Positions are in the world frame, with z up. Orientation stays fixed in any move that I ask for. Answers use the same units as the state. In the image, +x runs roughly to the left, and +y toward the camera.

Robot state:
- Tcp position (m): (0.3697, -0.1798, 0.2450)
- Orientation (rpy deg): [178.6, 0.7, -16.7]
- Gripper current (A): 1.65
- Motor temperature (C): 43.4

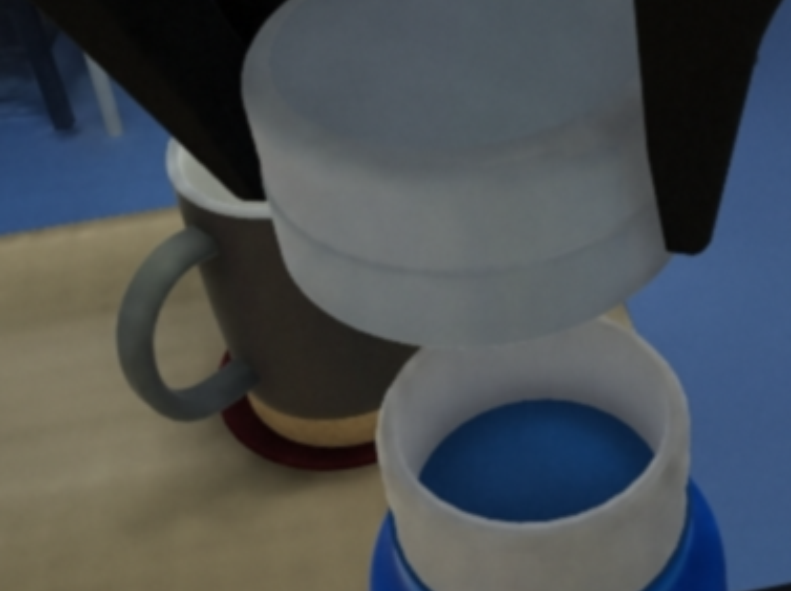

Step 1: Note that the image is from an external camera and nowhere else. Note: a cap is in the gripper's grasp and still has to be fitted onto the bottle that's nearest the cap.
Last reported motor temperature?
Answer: 43.4 C

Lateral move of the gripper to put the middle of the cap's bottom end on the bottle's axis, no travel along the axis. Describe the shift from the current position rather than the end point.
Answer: (-0.0026, 0.0019, 0.0000)

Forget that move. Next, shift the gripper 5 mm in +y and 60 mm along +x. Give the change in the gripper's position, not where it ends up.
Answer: (0.0600, 0.0050, 0.0000)
